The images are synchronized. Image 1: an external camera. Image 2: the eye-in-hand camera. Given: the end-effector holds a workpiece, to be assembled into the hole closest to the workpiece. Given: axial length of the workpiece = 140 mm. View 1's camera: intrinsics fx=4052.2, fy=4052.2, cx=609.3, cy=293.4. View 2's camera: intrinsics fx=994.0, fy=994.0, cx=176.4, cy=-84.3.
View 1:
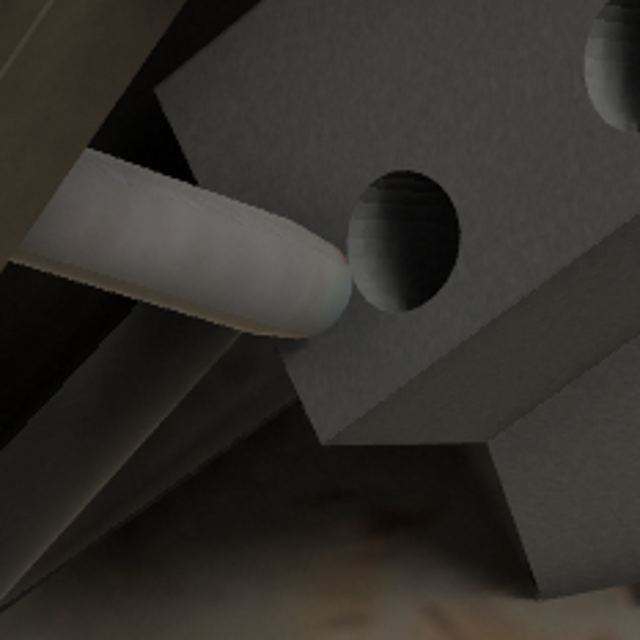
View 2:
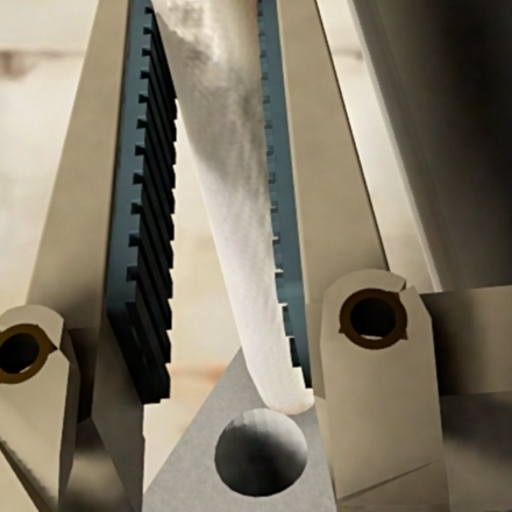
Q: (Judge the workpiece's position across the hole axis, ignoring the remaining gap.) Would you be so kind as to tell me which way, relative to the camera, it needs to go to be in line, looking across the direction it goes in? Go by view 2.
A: Toward the camera
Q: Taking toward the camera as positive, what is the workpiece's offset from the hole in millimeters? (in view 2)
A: -10 mm
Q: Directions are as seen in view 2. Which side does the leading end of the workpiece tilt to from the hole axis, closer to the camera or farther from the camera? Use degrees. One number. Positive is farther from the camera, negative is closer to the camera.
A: +9
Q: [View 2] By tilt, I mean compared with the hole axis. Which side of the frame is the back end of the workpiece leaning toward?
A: Left
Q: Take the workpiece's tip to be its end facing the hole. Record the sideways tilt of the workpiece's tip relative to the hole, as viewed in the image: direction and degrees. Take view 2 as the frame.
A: Right, 2°
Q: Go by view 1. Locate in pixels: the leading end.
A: [313, 291]
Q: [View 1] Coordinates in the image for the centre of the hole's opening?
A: [402, 242]
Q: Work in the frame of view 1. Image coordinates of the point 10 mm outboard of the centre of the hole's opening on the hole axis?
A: [356, 240]
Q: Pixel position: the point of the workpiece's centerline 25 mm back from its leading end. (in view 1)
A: [211, 259]
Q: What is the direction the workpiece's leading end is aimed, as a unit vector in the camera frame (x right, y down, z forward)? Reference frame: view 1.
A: [0.45, 0.16, 0.88]
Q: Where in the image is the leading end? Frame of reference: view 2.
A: [290, 384]
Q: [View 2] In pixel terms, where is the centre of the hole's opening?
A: [259, 451]
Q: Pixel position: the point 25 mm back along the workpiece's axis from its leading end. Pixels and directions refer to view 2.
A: [273, 308]
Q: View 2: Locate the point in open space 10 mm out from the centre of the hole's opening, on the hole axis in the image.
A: [252, 413]
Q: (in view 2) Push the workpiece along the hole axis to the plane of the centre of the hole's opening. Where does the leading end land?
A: [292, 398]
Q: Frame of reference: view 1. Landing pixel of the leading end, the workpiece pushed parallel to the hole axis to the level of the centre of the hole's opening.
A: [331, 292]
